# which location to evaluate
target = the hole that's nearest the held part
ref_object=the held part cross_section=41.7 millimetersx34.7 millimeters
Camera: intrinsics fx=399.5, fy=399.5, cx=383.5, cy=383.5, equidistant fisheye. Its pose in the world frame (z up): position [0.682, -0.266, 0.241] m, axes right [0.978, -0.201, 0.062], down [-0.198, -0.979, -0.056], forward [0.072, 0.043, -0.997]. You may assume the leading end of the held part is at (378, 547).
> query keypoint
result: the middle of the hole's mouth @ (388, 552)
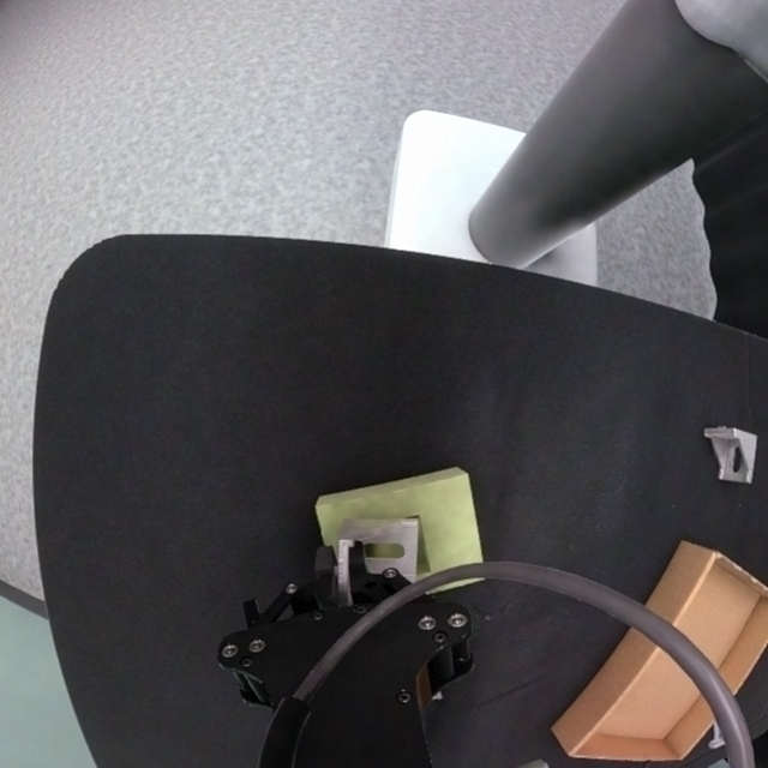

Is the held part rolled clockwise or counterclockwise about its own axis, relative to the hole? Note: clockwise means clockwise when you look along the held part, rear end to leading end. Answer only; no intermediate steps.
clockwise
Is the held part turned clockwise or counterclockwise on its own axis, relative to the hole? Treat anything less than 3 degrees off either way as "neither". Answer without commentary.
clockwise
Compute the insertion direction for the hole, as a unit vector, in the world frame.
[0.00, 0.00, -1.00]
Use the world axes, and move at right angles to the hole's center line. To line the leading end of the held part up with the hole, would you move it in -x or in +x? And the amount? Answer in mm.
+x, 4.5 mm
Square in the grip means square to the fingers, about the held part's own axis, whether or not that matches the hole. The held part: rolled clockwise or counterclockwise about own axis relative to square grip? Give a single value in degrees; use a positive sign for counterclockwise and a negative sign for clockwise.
-11.9
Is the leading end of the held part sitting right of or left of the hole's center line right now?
left
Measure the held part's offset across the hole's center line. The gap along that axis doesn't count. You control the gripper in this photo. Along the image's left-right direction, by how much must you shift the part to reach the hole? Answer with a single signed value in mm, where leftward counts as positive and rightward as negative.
-4.8 mm
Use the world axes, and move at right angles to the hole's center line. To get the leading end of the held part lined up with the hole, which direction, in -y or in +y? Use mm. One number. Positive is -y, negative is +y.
7.4
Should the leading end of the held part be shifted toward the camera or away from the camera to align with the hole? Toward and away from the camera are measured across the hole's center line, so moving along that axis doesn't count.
away
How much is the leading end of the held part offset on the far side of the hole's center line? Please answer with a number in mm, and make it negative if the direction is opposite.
-7.2
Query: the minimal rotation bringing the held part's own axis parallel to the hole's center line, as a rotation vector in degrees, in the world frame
[1, 0, 0]
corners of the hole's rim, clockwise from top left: (343, 530), (419, 514), (431, 571), (357, 587)
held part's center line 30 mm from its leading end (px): (381, 568)
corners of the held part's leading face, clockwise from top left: (344, 540), (412, 541), (411, 554), (344, 554)
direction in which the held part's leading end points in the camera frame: [-0.06, 0.08, 1.00]
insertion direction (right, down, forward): [-0.06, 0.06, 1.00]
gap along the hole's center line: 9.6 mm
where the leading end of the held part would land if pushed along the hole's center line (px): (377, 542)
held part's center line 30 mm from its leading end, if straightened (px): (381, 569)
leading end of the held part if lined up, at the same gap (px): (389, 558)
